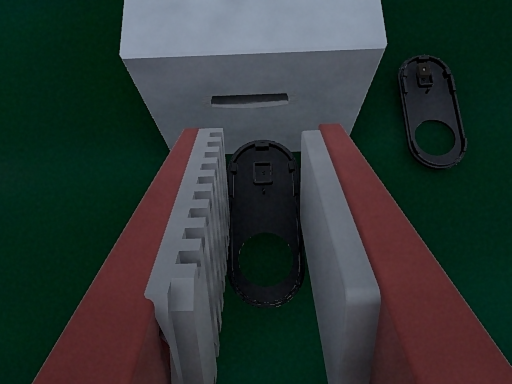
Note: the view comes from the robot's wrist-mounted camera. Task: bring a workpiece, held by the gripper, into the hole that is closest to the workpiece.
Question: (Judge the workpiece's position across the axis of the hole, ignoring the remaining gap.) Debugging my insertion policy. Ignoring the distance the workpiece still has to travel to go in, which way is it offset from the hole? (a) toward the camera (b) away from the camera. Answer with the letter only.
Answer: b

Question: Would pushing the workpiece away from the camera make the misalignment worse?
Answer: Yes

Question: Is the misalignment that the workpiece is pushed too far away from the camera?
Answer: Yes

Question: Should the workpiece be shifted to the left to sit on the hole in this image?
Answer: Yes

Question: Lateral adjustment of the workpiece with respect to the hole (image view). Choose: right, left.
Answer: Left
